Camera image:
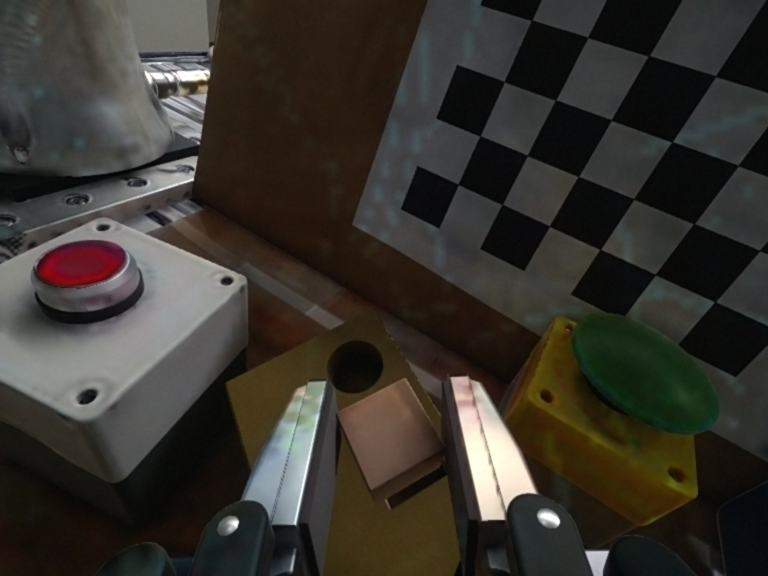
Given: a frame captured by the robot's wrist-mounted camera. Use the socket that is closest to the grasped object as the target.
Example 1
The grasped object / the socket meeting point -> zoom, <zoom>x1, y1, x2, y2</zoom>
<zoom>290, 366, 500, 576</zoom>
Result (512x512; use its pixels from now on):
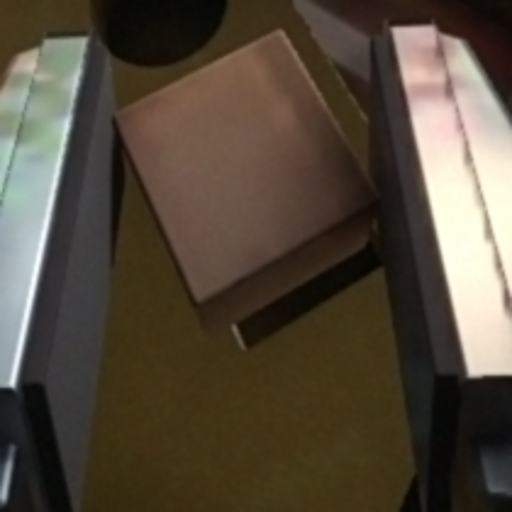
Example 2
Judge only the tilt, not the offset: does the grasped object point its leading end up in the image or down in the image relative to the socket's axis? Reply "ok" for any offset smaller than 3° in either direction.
ok
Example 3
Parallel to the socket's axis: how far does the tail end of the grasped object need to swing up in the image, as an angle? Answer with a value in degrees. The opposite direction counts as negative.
-0.2
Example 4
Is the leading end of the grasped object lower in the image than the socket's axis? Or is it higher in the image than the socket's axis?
lower
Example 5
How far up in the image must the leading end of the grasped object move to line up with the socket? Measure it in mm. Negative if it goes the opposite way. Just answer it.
2.6
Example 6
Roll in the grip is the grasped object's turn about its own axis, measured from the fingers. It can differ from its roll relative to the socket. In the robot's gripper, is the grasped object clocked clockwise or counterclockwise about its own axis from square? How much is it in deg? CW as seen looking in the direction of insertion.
counterclockwise, 26.3°
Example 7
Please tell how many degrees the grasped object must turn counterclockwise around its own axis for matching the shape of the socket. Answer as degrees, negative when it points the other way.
0.6
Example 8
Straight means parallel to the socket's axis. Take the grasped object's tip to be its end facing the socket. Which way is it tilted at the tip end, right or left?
left
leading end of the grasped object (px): (246, 207)
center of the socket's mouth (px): (277, 225)
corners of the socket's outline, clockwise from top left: (169, 192), (306, 113), (392, 259), (243, 352)
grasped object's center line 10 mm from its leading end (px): (244, 183)
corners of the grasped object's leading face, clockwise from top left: (132, 170), (280, 91), (367, 246), (207, 341)
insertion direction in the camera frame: [0.11, 0.59, 0.80]
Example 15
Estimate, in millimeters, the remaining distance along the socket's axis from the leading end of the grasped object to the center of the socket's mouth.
Can't tell exactly when looking along the axis: probably 16 to 31 mm. A side view would settle it.
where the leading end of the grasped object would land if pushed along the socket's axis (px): (262, 246)
